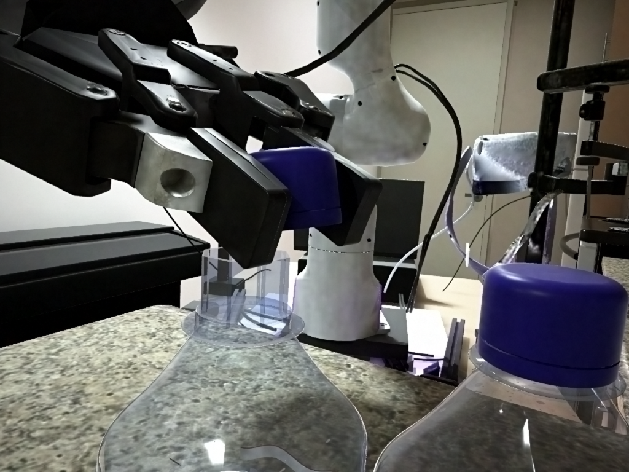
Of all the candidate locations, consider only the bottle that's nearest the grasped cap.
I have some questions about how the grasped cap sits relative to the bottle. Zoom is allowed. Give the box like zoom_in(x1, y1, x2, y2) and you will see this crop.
zoom_in(140, 100, 410, 370)
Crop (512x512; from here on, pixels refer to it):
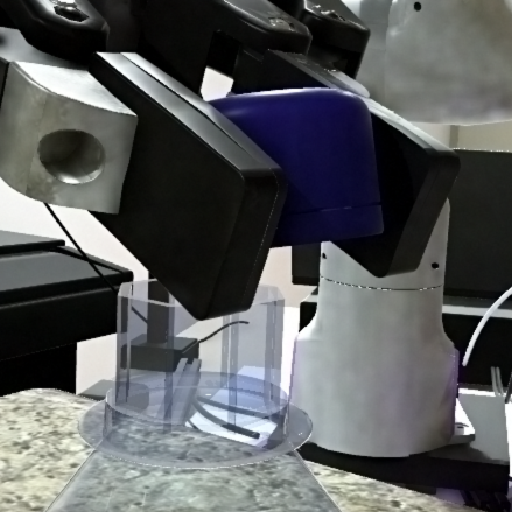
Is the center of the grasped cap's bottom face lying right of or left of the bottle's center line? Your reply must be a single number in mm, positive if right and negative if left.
11.3
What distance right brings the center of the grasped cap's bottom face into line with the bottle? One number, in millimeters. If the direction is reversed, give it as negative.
-11.3
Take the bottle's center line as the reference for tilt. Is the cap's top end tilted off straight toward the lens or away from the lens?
Away from the lens, 6.3 degrees.
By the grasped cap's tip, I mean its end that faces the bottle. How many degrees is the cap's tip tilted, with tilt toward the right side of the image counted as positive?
9.3°
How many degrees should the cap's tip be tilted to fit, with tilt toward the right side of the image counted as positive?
-9.3°
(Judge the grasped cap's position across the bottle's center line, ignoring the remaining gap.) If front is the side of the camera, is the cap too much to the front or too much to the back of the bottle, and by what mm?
Too much to the back, 5.4 mm.
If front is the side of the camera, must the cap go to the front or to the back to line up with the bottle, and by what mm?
To the front, 5.4 mm.
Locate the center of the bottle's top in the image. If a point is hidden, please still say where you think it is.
(201, 290)
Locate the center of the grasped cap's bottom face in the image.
(284, 244)
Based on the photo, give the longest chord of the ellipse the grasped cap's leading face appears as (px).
202 px
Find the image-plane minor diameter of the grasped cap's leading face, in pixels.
5 px
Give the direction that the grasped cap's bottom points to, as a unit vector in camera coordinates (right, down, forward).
[0.12, 0.99, 0.04]
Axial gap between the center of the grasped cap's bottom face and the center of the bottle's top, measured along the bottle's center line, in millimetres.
6.3 mm
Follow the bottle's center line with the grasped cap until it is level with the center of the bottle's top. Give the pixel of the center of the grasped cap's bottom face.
(281, 286)
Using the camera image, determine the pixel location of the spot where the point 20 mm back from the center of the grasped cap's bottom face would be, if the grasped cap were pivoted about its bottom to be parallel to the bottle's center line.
(290, 104)
